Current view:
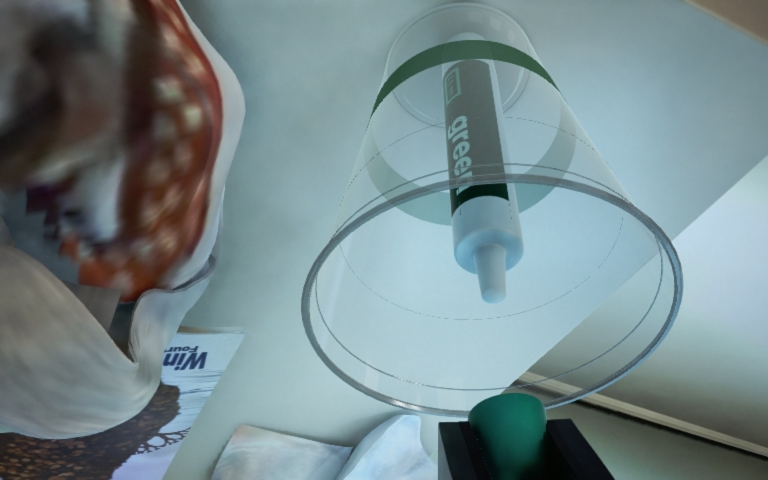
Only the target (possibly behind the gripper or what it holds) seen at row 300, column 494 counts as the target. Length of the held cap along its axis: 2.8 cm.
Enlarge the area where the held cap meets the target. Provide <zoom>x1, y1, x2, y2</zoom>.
<zoom>410, 210, 680, 480</zoom>
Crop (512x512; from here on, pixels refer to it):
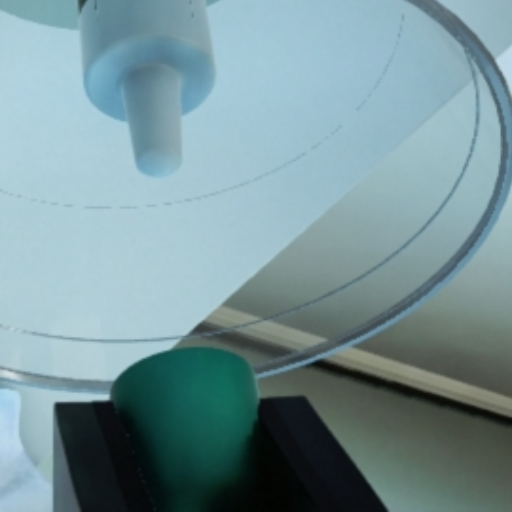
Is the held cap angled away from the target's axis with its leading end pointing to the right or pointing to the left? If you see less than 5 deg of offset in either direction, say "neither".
neither
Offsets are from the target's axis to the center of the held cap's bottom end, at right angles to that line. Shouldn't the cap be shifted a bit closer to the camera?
Yes
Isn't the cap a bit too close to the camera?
No
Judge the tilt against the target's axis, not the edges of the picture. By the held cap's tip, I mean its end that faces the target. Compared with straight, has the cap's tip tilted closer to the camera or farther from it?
Closer to the camera.
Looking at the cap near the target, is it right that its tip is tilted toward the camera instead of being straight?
Yes
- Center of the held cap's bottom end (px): (180, 381)
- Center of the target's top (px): (160, 171)
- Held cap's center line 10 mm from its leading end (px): (189, 460)
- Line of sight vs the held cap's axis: 61 deg
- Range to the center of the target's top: 18.1 cm
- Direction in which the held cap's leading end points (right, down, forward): [0.01, -0.74, 0.68]
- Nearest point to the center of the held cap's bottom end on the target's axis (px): (182, 344)
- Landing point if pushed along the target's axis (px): (159, 211)
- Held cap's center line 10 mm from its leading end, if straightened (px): (190, 459)
